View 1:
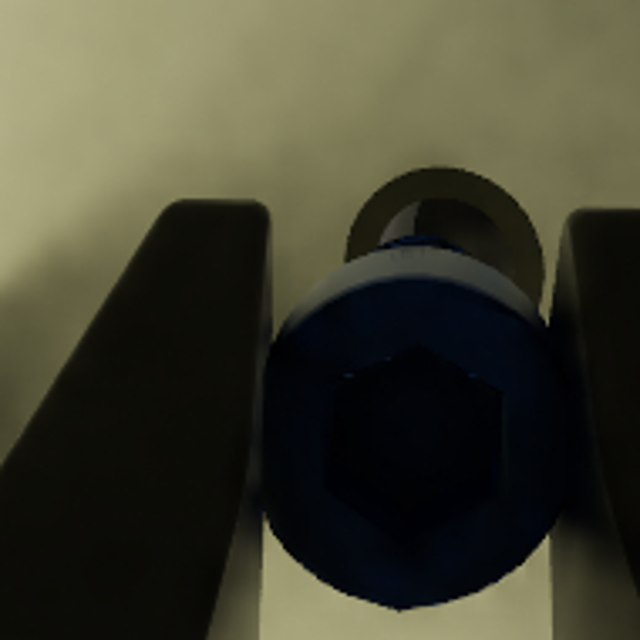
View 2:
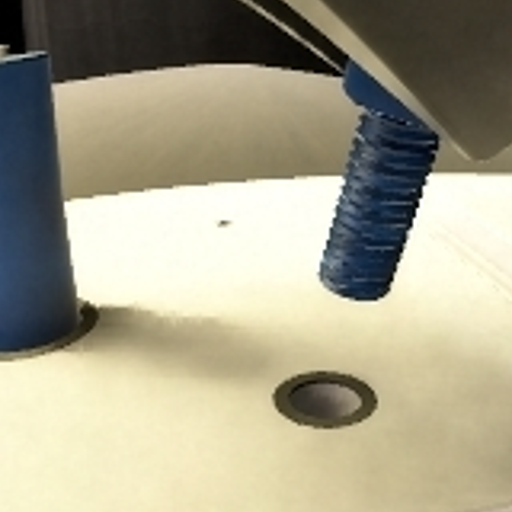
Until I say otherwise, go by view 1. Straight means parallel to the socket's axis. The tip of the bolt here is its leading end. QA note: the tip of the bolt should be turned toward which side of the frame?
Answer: Right
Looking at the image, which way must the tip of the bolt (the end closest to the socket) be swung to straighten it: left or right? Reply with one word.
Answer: right
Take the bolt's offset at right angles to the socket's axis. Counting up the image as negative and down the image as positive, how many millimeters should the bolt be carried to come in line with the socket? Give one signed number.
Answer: +1 mm
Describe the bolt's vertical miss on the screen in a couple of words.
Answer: Too far up
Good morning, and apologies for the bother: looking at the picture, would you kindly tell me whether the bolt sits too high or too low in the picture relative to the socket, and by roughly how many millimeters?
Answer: Too high, by 1 mm
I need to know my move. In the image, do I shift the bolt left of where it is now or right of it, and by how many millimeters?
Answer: Left of it, 2 mm
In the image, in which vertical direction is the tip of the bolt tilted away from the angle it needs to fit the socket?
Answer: Down
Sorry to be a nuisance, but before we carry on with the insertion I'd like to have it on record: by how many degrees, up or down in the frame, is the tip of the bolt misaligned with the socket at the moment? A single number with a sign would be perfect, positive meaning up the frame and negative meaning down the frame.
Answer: -4°
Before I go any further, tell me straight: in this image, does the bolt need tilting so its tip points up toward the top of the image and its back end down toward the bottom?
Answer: Yes
